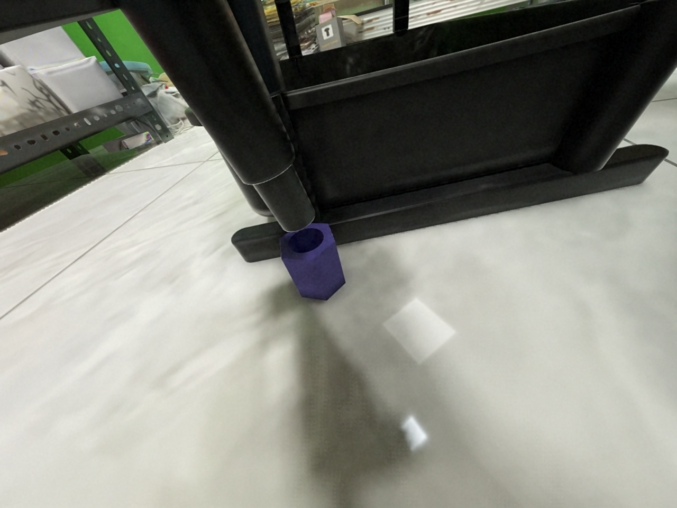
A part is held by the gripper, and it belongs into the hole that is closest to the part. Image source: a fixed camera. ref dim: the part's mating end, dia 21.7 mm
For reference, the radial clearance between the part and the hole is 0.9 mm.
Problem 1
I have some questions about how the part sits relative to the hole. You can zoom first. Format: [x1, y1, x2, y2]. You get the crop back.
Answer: [150, 40, 400, 290]
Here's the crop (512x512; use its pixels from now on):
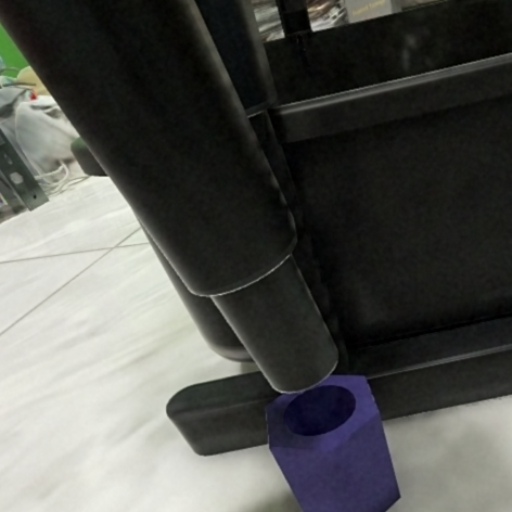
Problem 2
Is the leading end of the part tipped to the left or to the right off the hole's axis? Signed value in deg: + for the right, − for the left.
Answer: 7.9
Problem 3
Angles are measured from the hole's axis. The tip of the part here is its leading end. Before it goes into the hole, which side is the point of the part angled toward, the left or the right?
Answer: It's angled toward the right.
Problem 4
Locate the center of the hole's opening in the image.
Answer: [319, 409]
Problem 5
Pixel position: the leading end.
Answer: [305, 368]
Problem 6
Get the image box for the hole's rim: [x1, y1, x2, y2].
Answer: [283, 385, 356, 436]
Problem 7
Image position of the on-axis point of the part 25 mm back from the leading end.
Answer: [261, 293]
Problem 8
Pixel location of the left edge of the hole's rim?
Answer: [283, 422]
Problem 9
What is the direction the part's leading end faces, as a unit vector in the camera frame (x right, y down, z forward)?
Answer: [0.30, 0.63, 0.71]
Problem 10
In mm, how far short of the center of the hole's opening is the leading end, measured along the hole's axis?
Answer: 16 mm
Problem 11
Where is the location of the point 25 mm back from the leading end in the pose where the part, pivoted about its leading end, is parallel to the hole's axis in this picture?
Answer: [274, 287]
